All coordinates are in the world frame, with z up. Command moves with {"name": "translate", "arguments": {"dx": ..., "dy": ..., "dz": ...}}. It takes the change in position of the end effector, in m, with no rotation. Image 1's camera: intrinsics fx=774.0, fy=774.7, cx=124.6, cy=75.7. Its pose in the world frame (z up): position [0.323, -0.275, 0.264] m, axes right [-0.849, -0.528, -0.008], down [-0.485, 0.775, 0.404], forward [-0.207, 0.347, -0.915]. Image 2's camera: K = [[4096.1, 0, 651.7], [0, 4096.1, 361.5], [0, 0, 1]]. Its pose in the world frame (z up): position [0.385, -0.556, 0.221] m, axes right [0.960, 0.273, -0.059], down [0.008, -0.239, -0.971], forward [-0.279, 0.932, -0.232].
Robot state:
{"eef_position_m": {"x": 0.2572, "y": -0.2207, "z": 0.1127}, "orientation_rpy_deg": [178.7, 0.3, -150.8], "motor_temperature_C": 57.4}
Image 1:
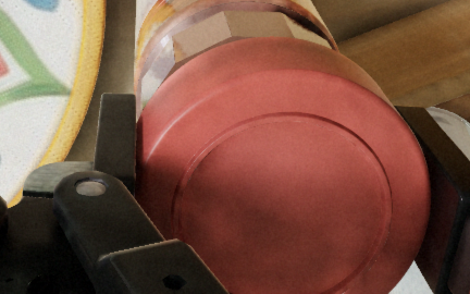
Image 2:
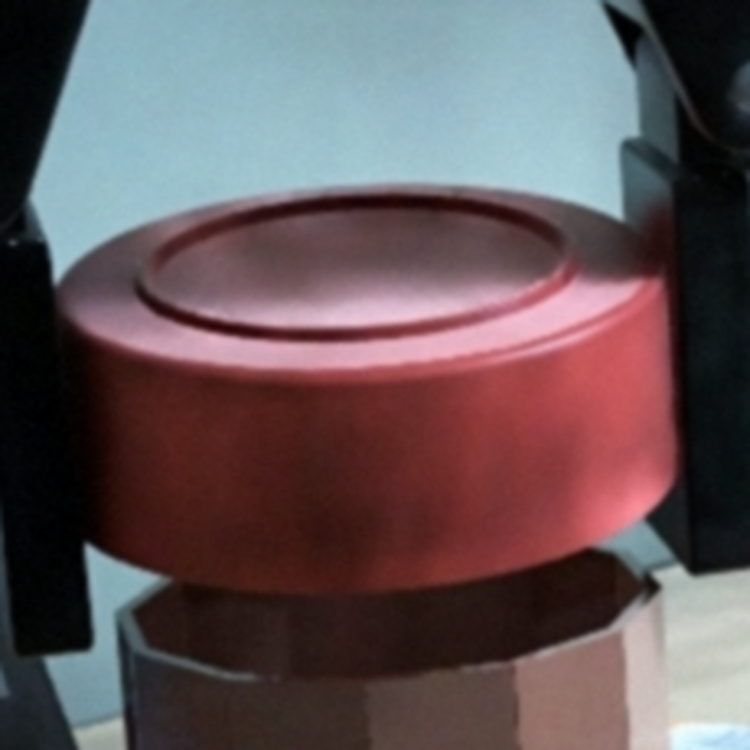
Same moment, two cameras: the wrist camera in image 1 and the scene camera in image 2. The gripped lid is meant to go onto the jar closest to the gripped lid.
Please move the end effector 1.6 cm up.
{"name": "translate", "arguments": {"dx": 0.0000, "dy": 0.0000, "dz": 0.0160}}
